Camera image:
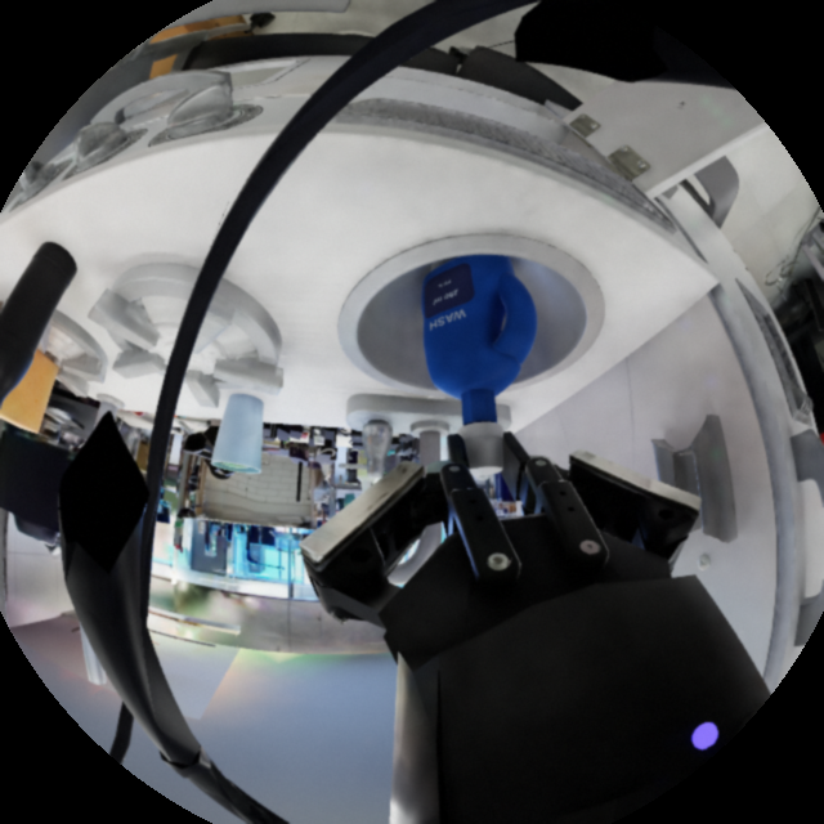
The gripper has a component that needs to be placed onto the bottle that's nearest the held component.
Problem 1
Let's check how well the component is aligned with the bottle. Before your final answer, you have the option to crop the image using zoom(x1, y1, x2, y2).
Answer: zoom(410, 380, 540, 510)
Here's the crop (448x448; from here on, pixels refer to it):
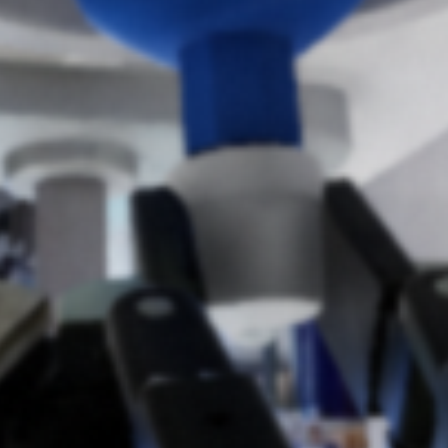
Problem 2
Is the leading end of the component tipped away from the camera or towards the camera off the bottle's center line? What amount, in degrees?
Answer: away, 2°
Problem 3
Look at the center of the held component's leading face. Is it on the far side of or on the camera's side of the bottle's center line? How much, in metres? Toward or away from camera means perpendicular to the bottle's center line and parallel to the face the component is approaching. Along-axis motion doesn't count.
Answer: Can't tell exactly from this view: probably between 0.0040 m to the camera's side and 0.0060 m to the far side. I'd look again from closer, or from another side.
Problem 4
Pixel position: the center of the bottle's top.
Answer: (244, 158)
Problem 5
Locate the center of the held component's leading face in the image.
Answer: (243, 174)
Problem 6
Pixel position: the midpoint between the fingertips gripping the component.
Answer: (239, 234)
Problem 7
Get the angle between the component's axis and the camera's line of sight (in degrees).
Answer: 70°
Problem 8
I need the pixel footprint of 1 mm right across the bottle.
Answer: 6.2
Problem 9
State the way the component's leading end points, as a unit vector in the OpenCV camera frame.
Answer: [-0.01, -0.92, 0.40]
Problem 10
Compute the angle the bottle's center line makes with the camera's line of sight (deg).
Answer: 72°
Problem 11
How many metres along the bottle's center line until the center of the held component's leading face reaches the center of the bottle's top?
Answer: 0.0033 m
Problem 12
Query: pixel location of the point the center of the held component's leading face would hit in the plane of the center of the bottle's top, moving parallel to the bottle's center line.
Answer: (241, 154)
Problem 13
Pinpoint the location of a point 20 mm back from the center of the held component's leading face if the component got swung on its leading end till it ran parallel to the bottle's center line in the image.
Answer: (251, 299)
